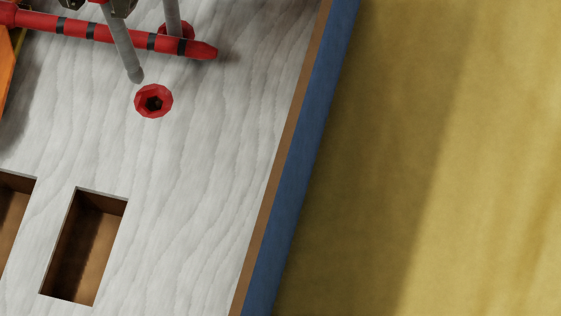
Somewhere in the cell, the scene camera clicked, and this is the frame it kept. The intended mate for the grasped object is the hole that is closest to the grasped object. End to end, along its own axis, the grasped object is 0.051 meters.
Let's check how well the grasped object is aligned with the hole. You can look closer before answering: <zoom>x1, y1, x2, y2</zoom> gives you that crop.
<zoom>60, 0, 210, 150</zoom>
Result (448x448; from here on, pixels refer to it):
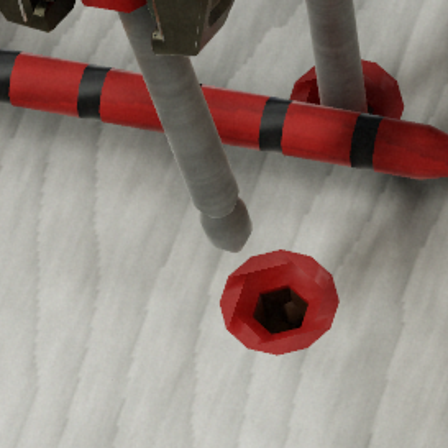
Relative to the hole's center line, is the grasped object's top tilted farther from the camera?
Yes
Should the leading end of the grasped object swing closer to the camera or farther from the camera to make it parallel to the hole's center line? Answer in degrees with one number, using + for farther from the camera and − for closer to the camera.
5
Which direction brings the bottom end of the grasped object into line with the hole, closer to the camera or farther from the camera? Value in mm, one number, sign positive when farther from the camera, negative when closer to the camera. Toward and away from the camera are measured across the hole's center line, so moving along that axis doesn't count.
0.5
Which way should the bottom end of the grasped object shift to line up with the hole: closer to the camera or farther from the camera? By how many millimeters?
Farther, 0.5 mm
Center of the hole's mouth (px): (279, 302)
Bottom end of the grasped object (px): (235, 246)
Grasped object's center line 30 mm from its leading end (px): (156, 41)
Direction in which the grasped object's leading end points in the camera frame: [0.14, 0.50, 0.85]
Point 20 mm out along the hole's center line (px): (259, 187)
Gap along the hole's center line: 11.9 mm
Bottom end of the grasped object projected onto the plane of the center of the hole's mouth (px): (247, 312)
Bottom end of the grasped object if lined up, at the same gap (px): (267, 235)
